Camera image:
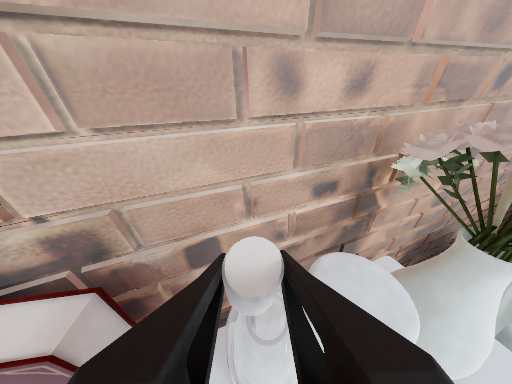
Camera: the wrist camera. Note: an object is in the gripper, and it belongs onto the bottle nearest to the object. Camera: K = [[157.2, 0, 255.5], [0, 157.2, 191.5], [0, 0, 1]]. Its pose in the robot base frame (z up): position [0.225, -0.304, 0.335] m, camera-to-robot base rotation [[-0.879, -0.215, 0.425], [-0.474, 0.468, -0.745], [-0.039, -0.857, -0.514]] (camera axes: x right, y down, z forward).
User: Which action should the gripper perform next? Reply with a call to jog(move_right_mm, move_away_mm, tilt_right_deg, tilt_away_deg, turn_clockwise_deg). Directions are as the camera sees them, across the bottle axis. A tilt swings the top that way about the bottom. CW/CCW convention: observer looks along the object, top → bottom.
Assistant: jog(10.1, -0.3, -4, 11, 0)
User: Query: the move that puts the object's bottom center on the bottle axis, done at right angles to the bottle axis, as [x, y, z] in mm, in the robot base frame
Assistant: [-9.0, -4.8, 0.0]
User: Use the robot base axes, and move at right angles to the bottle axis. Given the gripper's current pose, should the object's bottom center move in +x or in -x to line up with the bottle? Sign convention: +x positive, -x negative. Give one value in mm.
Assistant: -9
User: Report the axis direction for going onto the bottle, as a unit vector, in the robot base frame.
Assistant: [0.00, 0.00, -1.00]
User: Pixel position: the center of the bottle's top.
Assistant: (267,298)
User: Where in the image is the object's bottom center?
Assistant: (252,281)
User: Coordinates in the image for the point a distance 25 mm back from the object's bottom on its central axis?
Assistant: (253,266)
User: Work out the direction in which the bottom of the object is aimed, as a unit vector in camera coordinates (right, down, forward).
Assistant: [-0.03, 0.74, 0.67]
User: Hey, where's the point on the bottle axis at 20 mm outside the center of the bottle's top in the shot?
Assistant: (267,284)
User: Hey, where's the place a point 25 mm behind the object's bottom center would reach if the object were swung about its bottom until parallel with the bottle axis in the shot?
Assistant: (250,258)
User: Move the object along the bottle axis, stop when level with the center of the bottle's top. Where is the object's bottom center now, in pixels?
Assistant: (253,299)
